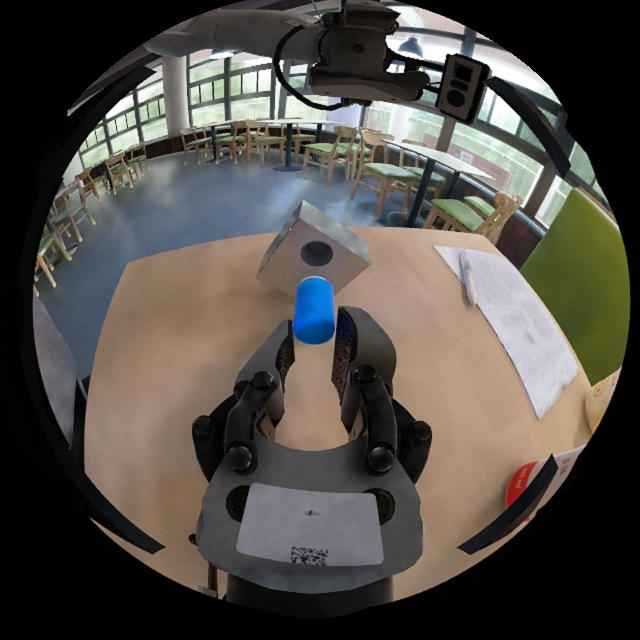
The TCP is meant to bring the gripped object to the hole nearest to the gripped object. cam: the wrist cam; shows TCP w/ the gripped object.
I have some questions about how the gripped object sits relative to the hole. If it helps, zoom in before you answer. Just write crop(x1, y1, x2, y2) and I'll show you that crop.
crop(260, 220, 410, 370)
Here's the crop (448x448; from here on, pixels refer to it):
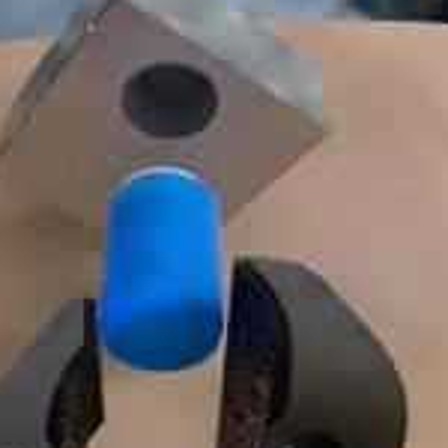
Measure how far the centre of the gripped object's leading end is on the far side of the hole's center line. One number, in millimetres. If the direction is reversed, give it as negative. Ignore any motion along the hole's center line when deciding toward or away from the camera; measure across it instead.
3.5
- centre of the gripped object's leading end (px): (163, 214)
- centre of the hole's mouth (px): (169, 102)
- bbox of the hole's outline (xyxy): [121, 61, 218, 139]
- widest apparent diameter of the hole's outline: 97 px
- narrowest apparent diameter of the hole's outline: 77 px
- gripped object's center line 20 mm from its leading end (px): (162, 280)
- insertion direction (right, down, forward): [0.03, -0.80, 0.60]
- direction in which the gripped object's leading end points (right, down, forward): [0.00, -0.75, 0.66]
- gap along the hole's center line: 37.9 mm
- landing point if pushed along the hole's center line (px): (170, 112)
